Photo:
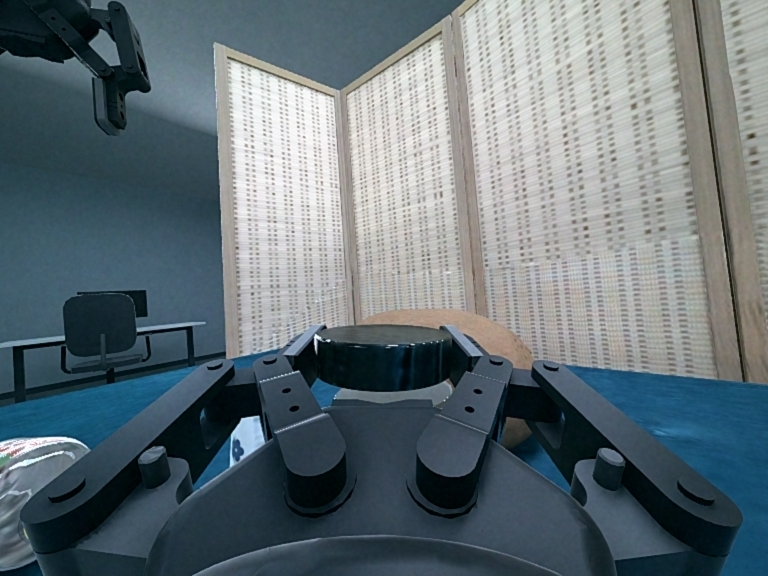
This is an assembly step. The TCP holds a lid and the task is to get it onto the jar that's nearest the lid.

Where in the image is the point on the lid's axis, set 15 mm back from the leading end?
[383, 336]

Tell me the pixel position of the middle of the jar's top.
[392, 389]

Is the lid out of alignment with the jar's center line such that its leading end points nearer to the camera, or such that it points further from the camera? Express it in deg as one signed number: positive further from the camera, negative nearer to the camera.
+1

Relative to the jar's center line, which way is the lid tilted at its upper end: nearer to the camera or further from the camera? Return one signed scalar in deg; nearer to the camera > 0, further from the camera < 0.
+1

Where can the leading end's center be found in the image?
[382, 367]

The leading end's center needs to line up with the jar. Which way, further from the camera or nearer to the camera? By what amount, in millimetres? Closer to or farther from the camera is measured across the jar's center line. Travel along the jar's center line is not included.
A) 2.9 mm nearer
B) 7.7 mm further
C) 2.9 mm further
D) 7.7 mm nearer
C

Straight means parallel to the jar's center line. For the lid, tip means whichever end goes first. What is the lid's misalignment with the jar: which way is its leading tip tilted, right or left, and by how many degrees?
Left, 5 degrees

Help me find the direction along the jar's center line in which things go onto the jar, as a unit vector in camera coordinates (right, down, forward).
[0.09, 1.00, -0.03]

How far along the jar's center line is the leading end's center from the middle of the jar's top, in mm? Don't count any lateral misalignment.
11.8 mm

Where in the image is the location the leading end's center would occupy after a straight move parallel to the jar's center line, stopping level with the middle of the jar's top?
[385, 392]
